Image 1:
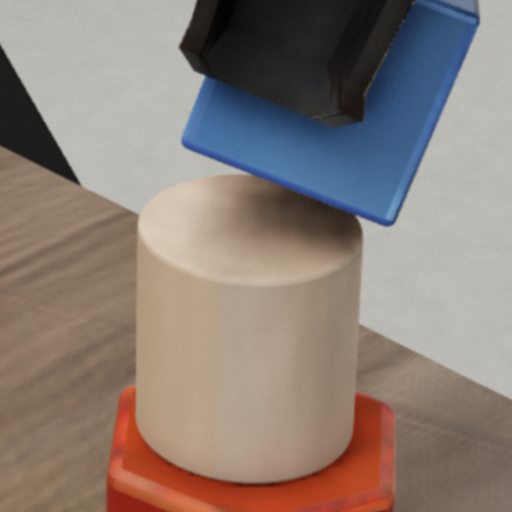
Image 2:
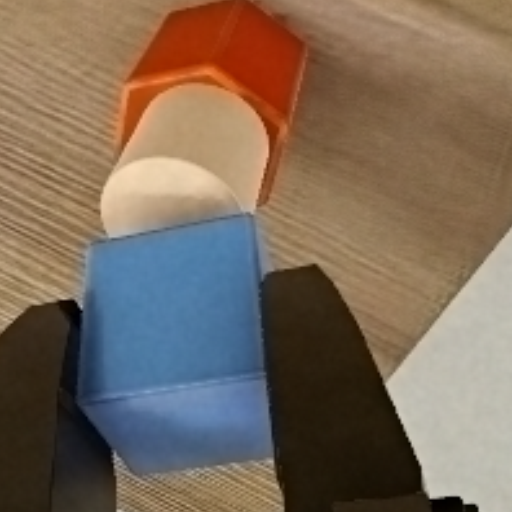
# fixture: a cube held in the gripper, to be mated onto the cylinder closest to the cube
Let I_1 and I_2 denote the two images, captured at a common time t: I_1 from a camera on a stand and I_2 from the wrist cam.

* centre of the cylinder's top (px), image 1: (249, 224)
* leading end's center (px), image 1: (291, 156)
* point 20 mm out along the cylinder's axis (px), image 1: (255, 84)
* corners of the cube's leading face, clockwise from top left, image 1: (200, 87), (397, 164), (393, 232), (177, 147)
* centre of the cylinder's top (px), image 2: (171, 223)
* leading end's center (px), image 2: (189, 270)
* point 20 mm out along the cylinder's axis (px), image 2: (141, 296)
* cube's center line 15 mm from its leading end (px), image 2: (192, 348)
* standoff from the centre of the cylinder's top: 8.2 mm
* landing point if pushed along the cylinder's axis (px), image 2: (199, 241)
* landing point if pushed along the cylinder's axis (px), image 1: (289, 212)
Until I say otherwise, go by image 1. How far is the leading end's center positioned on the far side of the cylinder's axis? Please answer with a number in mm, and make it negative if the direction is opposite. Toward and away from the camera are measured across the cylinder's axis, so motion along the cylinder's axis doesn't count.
3.9
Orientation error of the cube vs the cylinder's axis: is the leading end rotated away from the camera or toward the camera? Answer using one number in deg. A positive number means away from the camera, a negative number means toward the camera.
-10
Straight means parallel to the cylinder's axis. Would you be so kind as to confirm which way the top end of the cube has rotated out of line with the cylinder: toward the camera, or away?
Away
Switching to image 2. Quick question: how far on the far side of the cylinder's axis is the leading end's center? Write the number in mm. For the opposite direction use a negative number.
1.8
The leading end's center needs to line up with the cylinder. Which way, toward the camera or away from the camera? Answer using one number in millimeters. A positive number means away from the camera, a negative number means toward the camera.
-1.8
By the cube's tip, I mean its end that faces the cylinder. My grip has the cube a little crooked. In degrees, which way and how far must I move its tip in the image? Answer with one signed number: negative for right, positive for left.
-18°
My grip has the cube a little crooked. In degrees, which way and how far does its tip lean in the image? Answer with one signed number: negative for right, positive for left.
18°
